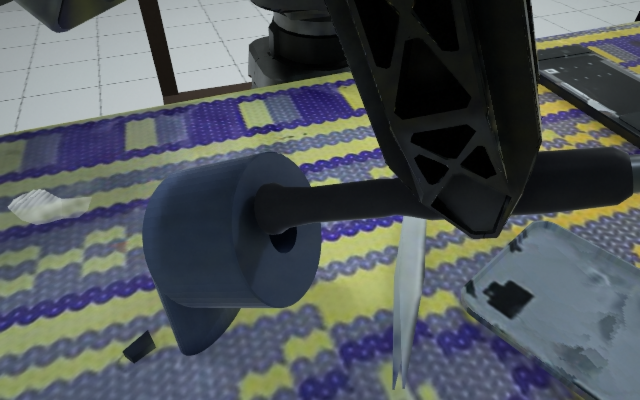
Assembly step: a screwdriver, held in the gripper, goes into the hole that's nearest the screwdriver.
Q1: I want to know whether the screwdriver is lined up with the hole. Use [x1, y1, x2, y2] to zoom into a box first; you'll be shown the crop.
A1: [150, 10, 500, 360]
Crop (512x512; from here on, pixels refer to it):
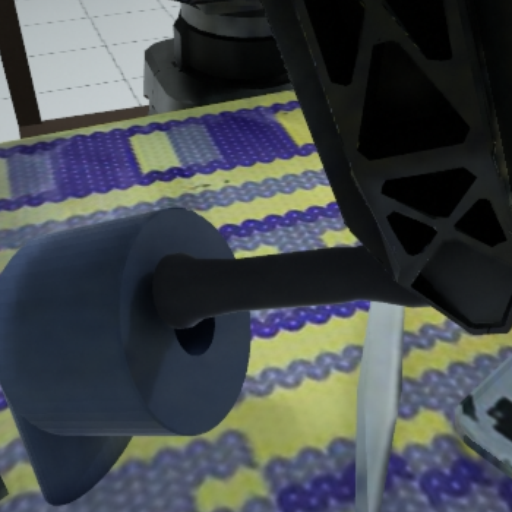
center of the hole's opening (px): x=194, y=319
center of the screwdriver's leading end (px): x=172, y=291
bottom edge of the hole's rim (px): x=198, y=355
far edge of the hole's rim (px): x=214, y=316
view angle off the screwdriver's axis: 55°
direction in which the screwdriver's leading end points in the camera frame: [-0.88, 0.09, 0.47]
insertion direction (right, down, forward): [-0.86, 0.12, 0.50]
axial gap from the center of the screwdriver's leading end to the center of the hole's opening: 0.0030 m
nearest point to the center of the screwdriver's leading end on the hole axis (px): x=205, y=318
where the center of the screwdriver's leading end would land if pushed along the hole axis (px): x=161, y=292
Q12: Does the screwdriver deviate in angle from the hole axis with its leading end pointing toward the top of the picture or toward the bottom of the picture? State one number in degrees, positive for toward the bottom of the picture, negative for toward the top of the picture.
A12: -2
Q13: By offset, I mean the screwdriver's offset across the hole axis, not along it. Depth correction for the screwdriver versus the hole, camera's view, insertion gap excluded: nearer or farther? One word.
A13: farther
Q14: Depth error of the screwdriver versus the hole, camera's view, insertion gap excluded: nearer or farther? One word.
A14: nearer
